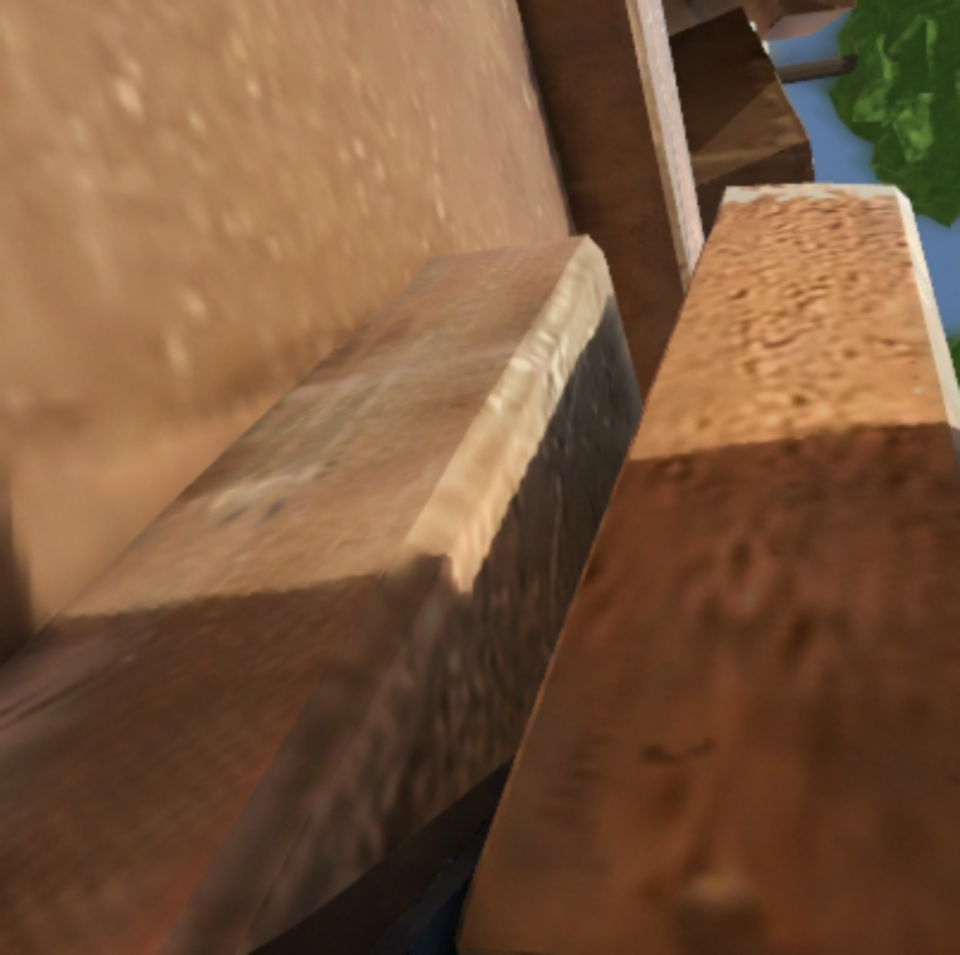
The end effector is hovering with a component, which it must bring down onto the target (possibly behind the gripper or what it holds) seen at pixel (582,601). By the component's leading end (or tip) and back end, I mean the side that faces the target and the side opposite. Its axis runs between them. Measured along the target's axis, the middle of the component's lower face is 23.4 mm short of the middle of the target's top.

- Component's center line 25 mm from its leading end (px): [809, 558]
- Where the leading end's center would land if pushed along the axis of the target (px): [581, 569]
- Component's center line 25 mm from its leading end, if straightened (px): [808, 543]

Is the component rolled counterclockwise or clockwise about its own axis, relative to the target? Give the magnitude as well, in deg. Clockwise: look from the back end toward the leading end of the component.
2° counterclockwise

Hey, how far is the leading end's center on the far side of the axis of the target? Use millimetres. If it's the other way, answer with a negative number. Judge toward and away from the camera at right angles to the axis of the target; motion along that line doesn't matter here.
1

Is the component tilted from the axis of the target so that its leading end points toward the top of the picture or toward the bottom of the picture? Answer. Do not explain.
Up
